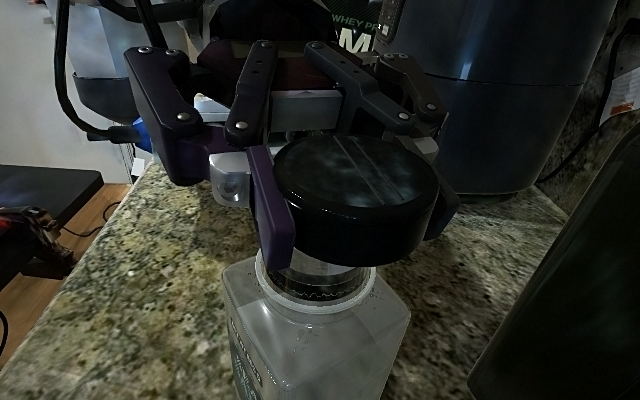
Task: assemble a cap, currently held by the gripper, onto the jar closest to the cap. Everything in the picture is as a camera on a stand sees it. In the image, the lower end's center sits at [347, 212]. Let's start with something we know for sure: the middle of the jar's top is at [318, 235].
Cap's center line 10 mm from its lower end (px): [351, 189]
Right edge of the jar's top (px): [374, 243]
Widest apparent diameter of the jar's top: 113 px
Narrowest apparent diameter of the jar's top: 74 px
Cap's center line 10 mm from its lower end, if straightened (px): [351, 189]
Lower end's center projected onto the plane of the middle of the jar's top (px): [340, 261]
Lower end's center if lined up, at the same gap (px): [323, 189]
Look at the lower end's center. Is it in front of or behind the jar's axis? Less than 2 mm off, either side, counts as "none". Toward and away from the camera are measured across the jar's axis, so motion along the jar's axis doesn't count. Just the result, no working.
In front
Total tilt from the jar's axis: 0°
